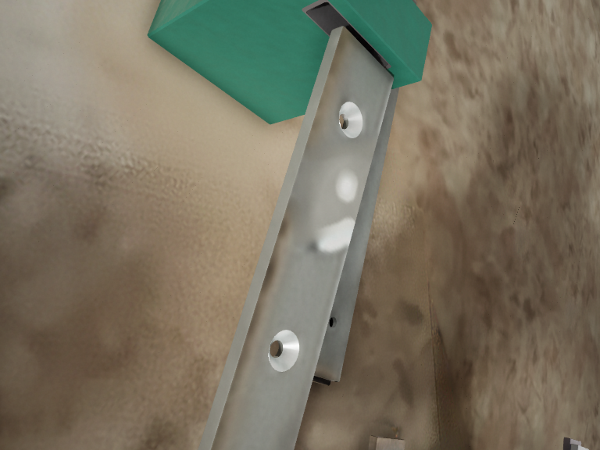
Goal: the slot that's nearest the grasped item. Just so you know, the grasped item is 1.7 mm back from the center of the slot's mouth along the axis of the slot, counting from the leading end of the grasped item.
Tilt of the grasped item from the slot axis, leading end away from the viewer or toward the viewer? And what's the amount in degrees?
2° toward
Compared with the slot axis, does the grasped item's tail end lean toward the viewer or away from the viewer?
away
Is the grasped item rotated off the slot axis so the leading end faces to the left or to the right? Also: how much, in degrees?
3° right
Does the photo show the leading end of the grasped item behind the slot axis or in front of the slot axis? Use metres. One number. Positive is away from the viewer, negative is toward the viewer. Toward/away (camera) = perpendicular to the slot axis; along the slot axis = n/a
0.002
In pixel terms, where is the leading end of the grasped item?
(364, 54)
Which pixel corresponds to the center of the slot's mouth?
(348, 39)
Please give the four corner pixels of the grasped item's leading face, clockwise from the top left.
(331, 28), (343, 24), (395, 77), (382, 80)
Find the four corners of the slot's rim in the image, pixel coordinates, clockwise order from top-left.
(304, 11), (327, 1), (389, 64), (367, 72)
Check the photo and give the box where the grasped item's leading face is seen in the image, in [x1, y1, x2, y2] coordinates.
[331, 24, 395, 80]
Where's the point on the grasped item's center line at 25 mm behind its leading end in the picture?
(340, 134)
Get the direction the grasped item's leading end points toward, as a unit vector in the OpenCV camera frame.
[0.28, -0.92, 0.28]
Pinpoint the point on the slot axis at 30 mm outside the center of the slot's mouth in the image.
(324, 137)
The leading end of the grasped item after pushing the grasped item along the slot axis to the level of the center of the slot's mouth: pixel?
(365, 49)
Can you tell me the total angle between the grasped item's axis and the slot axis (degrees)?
3
